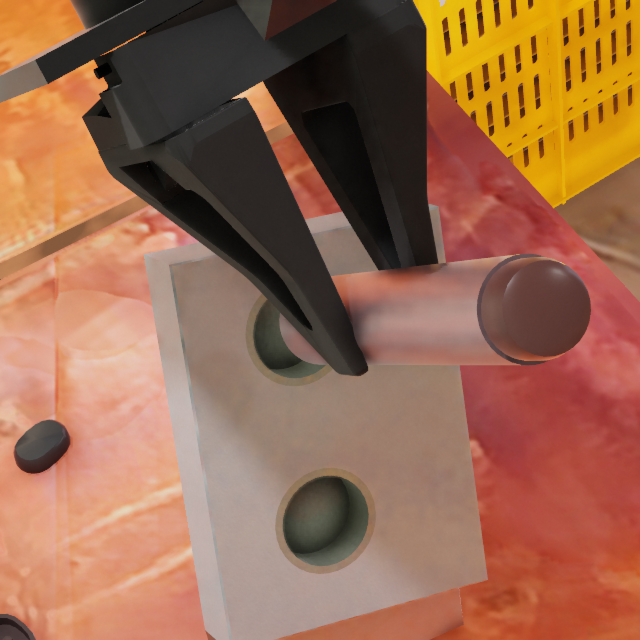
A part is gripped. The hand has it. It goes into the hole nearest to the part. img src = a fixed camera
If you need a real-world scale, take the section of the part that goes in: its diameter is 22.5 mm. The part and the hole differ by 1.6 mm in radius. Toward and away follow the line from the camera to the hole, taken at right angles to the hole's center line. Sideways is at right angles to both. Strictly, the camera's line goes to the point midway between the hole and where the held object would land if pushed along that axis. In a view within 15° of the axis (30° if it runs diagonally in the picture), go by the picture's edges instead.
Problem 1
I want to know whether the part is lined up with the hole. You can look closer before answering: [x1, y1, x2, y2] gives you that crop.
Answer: [120, 180, 480, 540]
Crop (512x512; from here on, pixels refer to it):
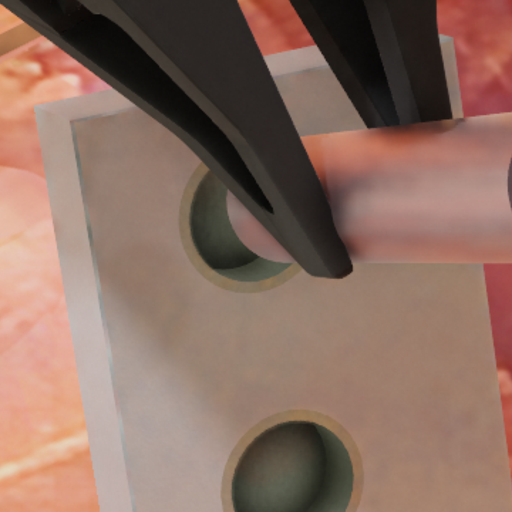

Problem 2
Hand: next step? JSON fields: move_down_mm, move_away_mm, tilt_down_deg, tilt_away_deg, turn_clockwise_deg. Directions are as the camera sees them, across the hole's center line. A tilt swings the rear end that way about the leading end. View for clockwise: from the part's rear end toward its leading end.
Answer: {"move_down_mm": 4.9, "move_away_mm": 5.9, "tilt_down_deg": 8, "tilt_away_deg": 7, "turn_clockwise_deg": 0}

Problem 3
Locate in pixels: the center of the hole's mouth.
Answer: (252, 215)

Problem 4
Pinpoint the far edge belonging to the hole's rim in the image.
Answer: (309, 239)

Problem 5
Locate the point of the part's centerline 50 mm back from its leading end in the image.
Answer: (379, 195)

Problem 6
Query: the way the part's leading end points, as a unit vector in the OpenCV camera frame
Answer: [-0.31, 0.02, 0.95]

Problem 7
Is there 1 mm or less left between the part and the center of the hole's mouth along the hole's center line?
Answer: No

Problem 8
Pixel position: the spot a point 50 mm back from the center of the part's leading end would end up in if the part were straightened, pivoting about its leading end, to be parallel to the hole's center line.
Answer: (398, 247)

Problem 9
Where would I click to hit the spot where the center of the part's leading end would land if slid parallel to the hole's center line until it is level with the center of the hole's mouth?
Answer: (236, 180)

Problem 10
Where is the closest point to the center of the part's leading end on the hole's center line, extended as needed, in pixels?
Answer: (302, 237)
